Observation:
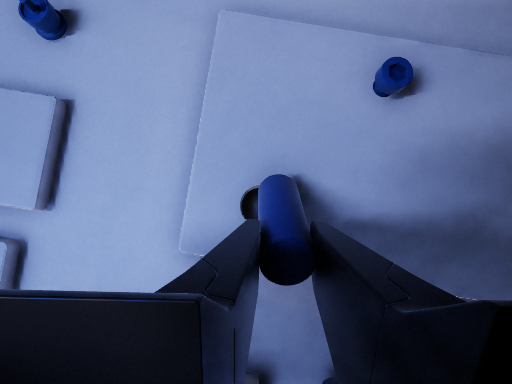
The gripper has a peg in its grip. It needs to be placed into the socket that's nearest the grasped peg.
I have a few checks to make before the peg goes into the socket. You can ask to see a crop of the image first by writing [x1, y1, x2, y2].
[140, 20, 390, 270]
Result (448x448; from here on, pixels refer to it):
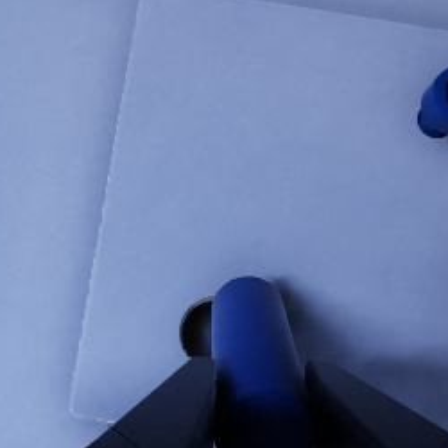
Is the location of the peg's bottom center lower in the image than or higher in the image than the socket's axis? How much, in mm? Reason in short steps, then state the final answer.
Bottom at [247, 308], socket at [216, 332]
Gap along the axis ≈ 6.3 mm
Pushed straight in, it lands at [245, 310]
Its miss has a component of 22.1 px toward the top of the picture
Scale that way ≈ 4.3 px/mm
Offset = 22.1 / 4.3 = 5.1 mm
Answer: higher, 5.1 mm
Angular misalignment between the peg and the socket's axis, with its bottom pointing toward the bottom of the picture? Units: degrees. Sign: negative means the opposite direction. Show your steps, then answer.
Bottom at [247, 308]
30 mm back along its center line: [256, 375]
If it were straight, that would be at [259, 298]
The difference has a component of 76.4 px toward the bottom of the picture
At about 5.61 px/mm, that's 76.4 / 5.61 = 13.6 mm
Its rear end leans asin(13.6 / 30) = 27° that way, so its bottom points toward the top of the picture
Answer: -27
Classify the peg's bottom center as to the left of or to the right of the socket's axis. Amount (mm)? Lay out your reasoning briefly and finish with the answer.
Bottom at [247, 308], socket at [216, 332]
Gap along the axis ≈ 6.3 mm
Pushed straight in, it lands at [245, 310]
Its miss has a component of 29.3 px to the right
Scale that way ≈ 4.3 px/mm
Offset = 29.3 / 4.3 = 6.8 mm
Answer: right, 6.8 mm
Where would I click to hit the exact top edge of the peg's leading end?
[248, 275]
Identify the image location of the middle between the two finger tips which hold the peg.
[251, 387]
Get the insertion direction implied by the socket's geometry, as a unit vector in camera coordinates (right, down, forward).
[-0.01, 0.06, 1.00]
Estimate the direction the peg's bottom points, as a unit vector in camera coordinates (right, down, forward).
[0.00, -0.40, 0.92]
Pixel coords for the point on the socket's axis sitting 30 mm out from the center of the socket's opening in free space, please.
[220, 328]
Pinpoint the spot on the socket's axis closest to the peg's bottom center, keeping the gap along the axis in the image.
[216, 331]
